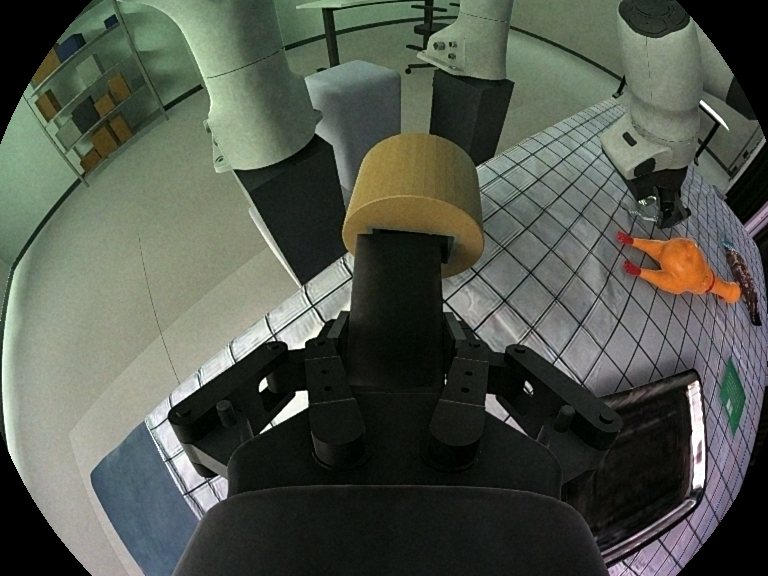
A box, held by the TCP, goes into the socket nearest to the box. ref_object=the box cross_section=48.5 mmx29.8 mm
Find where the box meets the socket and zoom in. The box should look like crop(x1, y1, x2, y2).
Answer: crop(290, 140, 540, 390)
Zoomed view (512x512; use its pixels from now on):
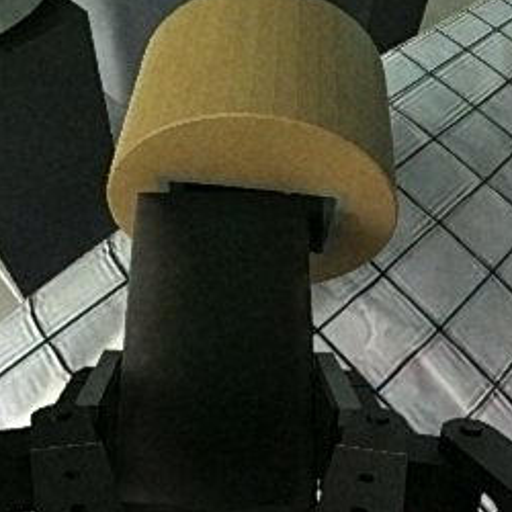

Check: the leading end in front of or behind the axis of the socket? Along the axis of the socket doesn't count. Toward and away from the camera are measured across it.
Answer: In front

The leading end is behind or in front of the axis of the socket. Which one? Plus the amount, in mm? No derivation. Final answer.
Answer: In front, 2 mm

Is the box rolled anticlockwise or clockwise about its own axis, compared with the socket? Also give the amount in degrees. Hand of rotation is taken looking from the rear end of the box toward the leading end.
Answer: Anticlockwise, 1°

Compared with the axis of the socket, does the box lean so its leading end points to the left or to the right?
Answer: Left

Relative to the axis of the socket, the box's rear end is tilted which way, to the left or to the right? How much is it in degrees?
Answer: Right, 6°

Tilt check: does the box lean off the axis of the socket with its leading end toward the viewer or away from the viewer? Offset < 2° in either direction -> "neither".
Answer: neither
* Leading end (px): [222, 219]
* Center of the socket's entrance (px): [250, 219]
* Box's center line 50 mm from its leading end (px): [219, 377]
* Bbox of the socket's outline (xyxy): [168, 180, 339, 253]
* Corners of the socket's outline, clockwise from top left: [168, 180], [339, 198], [322, 253], [174, 238]
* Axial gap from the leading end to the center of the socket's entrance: 3 mm
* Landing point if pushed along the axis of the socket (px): [223, 211]
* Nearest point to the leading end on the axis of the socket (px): [250, 227]
